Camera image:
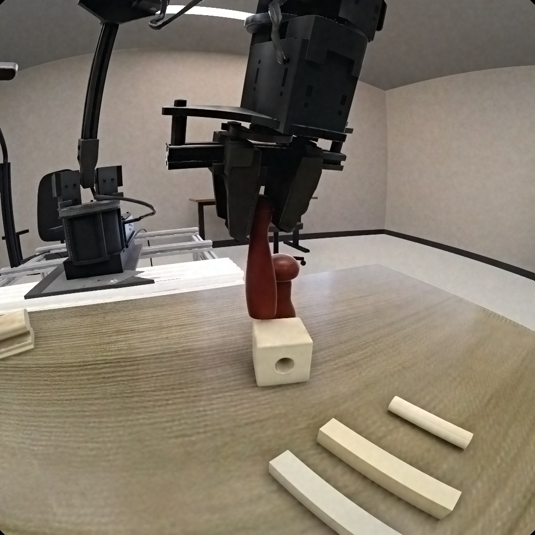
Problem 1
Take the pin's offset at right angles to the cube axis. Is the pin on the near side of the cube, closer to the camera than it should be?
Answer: No
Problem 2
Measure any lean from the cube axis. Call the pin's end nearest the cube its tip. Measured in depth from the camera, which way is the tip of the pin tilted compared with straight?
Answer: Toward the camera
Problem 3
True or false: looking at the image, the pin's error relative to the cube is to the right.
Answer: False
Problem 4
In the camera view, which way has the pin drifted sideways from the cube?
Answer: To the left
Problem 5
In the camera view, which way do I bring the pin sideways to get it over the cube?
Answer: To the right
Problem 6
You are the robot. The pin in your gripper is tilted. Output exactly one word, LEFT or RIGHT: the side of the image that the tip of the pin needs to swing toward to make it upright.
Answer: LEFT
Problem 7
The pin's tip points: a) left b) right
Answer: b
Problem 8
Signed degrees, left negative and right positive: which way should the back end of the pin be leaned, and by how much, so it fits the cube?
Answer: +2°
